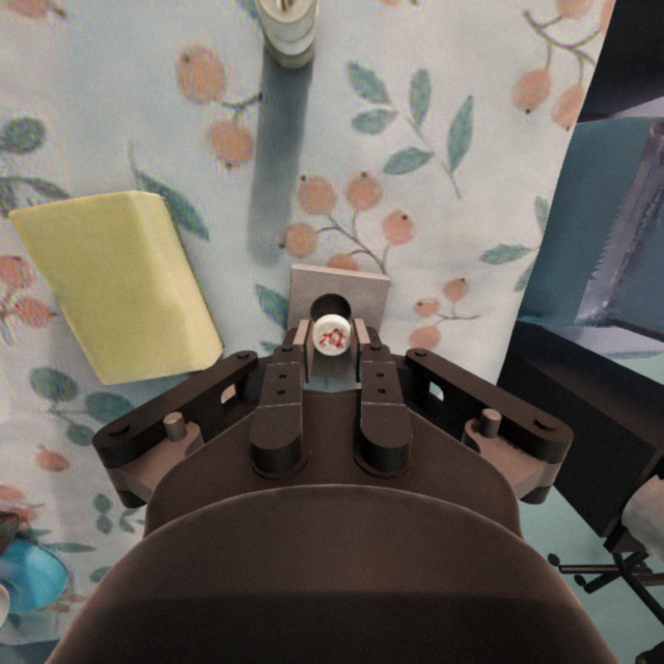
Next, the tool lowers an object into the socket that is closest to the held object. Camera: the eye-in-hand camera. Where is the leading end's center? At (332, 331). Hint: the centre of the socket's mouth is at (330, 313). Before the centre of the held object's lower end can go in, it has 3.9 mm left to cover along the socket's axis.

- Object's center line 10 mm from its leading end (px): (331, 338)
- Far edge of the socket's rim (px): (333, 332)
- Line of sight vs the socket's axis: 19 deg
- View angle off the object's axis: 24 deg
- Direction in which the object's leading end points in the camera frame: [0.00, -0.41, 0.91]
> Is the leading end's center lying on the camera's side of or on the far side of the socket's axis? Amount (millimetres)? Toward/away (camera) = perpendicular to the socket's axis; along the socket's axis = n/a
10.7 mm to the far side
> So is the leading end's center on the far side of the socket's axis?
Yes
